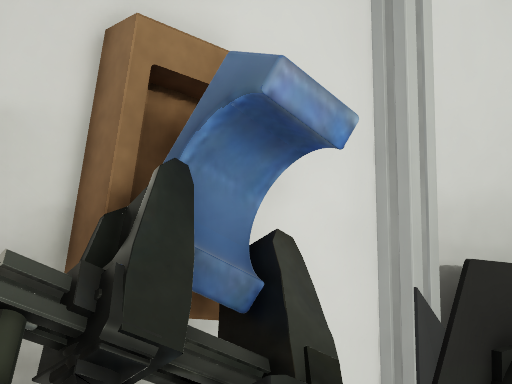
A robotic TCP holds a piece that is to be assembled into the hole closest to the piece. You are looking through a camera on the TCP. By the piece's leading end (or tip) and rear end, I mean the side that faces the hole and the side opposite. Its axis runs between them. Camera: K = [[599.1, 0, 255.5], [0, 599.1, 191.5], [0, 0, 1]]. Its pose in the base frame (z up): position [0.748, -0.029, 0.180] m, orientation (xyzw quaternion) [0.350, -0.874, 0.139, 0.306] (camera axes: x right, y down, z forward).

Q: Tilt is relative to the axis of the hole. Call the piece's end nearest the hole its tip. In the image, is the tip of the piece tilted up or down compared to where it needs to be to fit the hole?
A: up

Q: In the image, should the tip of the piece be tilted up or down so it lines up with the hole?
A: down

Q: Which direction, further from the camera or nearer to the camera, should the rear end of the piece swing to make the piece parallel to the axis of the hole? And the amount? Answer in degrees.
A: Further, 12 degrees

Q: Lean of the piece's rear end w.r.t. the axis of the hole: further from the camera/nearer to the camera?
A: Nearer

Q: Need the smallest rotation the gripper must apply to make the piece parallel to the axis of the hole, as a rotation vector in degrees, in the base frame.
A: [18, 4, 0]

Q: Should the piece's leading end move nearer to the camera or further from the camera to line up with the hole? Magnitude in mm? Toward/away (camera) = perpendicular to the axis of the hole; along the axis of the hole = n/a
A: 0 mm

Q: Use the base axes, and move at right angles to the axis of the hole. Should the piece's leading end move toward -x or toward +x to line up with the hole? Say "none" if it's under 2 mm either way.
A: none

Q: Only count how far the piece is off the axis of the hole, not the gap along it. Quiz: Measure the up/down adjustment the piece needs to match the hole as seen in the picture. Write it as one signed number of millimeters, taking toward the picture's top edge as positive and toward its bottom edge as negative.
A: -1 mm

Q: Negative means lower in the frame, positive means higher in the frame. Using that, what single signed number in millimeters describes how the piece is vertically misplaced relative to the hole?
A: +1 mm

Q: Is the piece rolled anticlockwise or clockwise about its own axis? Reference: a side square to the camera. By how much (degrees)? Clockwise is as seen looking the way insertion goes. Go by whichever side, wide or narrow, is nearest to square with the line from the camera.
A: Clockwise, 4 degrees

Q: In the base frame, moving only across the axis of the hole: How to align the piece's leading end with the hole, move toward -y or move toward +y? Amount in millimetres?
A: +y, 1 mm

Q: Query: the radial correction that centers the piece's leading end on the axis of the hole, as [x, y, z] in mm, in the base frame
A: [-0.4, 0.7, 0.0]

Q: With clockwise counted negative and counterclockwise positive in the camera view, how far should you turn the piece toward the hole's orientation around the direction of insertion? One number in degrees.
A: +15°

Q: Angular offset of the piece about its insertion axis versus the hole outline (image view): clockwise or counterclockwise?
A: clockwise
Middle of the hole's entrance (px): (180, 173)
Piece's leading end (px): (214, 167)
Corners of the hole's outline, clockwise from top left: (151, 63), (232, 92), (207, 278), (119, 267)
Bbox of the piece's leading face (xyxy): [116, 48, 302, 277]
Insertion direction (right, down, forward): [-0.63, 0.03, 0.77]
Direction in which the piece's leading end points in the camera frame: [-0.47, -0.24, 0.85]
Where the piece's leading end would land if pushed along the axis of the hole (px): (181, 171)
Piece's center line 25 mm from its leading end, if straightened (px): (271, 161)
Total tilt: 19 degrees
